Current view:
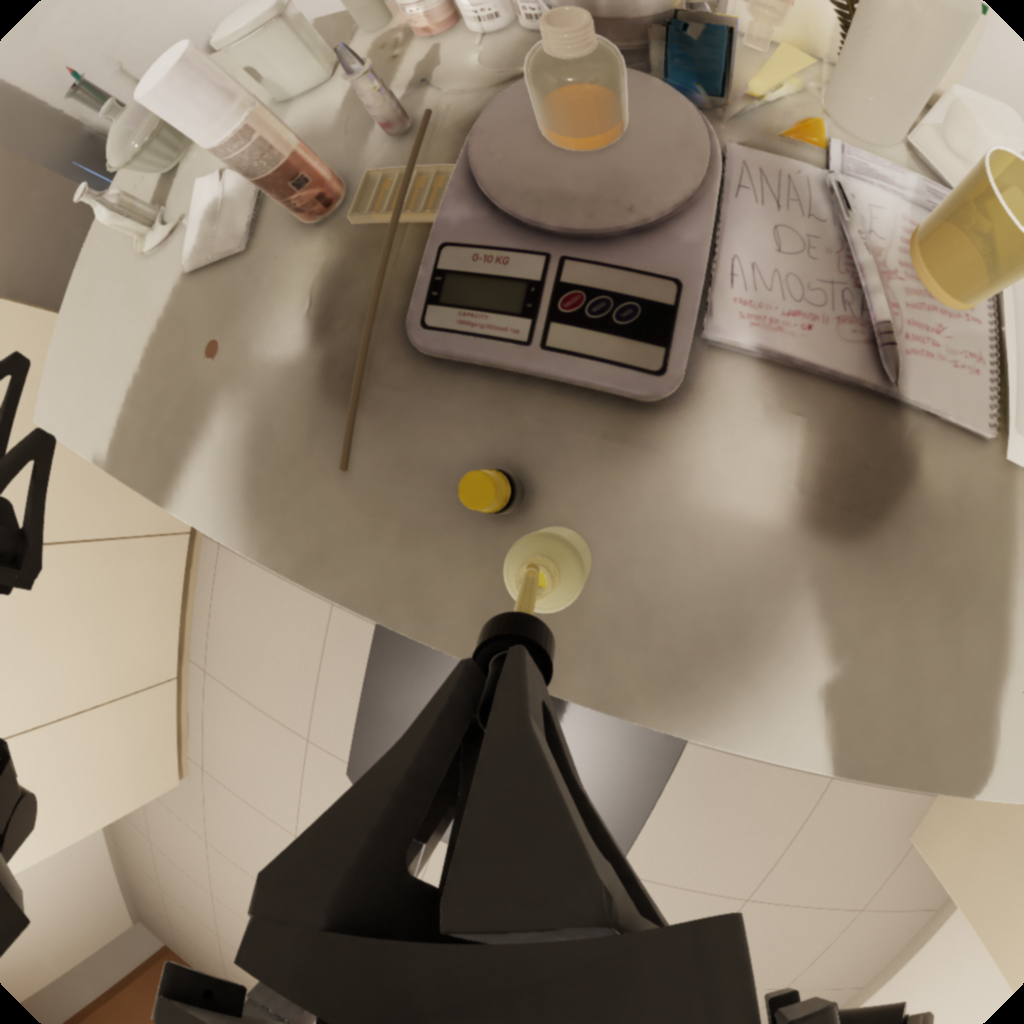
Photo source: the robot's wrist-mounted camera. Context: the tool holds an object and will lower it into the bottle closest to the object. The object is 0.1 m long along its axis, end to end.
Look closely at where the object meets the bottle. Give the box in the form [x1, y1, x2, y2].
[490, 500, 600, 610]
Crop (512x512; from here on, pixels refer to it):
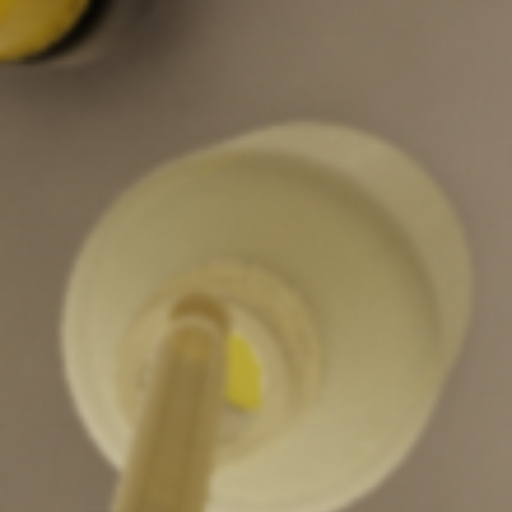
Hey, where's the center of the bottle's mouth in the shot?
(201, 384)
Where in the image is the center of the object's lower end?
(201, 310)
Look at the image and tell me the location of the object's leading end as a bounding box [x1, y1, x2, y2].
[169, 281, 232, 338]
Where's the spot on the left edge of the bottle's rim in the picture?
(140, 381)
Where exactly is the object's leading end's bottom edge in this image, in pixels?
(201, 338)
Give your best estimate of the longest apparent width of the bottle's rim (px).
123 px
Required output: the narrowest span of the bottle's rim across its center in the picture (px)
118 px
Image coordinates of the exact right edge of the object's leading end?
(232, 309)
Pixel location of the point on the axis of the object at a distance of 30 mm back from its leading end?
(170, 459)
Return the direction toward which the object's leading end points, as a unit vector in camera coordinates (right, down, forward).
[0.12, -0.28, 0.95]
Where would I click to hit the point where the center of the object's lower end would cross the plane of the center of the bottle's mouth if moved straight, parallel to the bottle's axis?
(206, 306)
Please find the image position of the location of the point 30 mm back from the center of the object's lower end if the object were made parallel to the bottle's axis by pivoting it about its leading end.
(126, 363)
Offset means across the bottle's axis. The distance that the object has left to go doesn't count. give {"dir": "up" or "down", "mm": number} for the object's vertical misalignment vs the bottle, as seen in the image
{"dir": "up", "mm": 7.2}
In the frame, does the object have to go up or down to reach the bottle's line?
It has to go down in the frame.
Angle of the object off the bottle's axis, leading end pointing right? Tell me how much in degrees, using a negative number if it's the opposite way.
-6
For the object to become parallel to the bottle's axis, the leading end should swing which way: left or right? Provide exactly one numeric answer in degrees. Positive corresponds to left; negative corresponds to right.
-6
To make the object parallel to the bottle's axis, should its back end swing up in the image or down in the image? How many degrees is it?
Up, 15°
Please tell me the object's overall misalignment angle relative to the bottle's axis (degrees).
16°
